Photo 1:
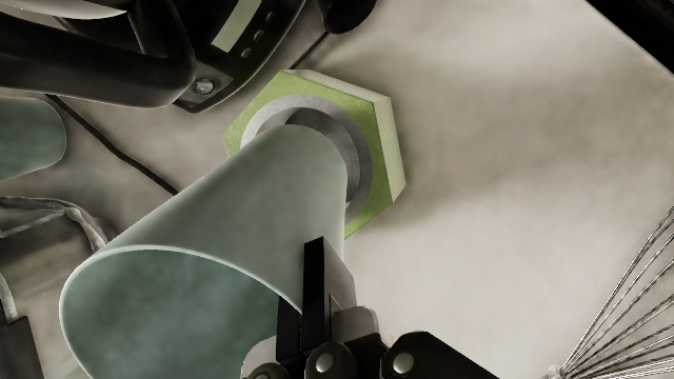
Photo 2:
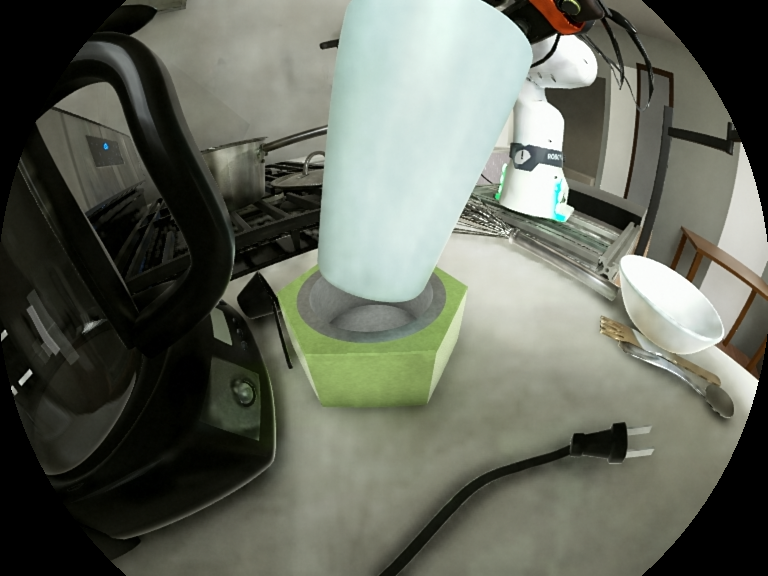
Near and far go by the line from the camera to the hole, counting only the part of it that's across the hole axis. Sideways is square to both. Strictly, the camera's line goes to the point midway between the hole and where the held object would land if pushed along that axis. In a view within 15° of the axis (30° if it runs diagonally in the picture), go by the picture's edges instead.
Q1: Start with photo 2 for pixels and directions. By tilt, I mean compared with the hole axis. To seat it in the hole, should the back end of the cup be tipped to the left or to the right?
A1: left
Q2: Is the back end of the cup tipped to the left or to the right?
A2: right
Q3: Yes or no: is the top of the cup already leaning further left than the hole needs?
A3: no
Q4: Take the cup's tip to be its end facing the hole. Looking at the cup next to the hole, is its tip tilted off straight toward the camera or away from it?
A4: Its tip is tilted off toward the camera.
